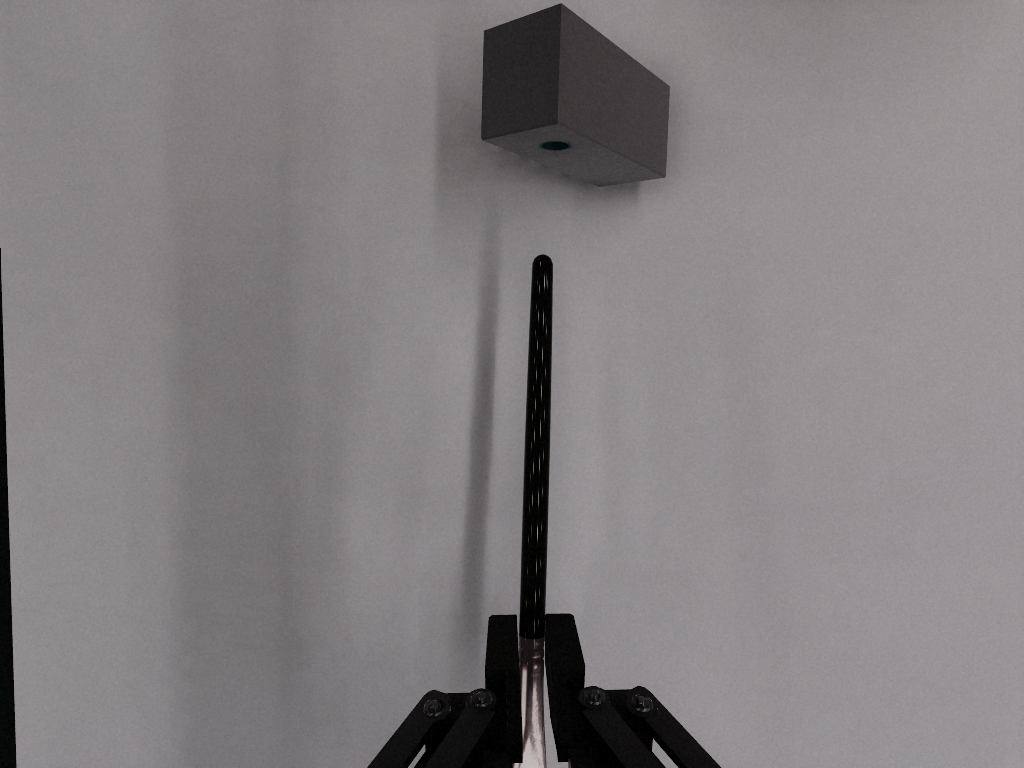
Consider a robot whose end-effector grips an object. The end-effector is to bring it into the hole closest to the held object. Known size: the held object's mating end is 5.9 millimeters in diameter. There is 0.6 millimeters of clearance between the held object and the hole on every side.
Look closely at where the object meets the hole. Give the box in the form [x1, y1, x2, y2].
[420, 90, 720, 390]
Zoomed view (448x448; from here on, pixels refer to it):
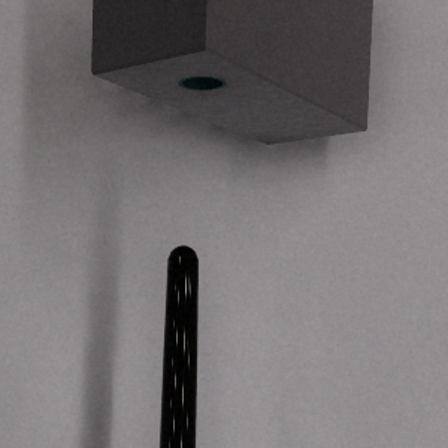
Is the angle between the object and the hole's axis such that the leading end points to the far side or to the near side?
Far side
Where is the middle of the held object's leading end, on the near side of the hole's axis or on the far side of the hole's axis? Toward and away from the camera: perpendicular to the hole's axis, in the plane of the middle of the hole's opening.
Far side
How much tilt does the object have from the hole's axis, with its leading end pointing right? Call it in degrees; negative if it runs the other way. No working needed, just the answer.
0
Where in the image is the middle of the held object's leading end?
(183, 245)
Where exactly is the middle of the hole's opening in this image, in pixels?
(202, 83)
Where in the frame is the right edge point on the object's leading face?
(196, 246)
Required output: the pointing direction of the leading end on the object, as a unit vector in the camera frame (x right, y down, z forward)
[0.03, -1.00, 0.04]
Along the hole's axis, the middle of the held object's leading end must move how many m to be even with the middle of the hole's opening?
0.0278 m
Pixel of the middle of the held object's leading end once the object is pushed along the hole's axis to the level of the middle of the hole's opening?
(188, 87)
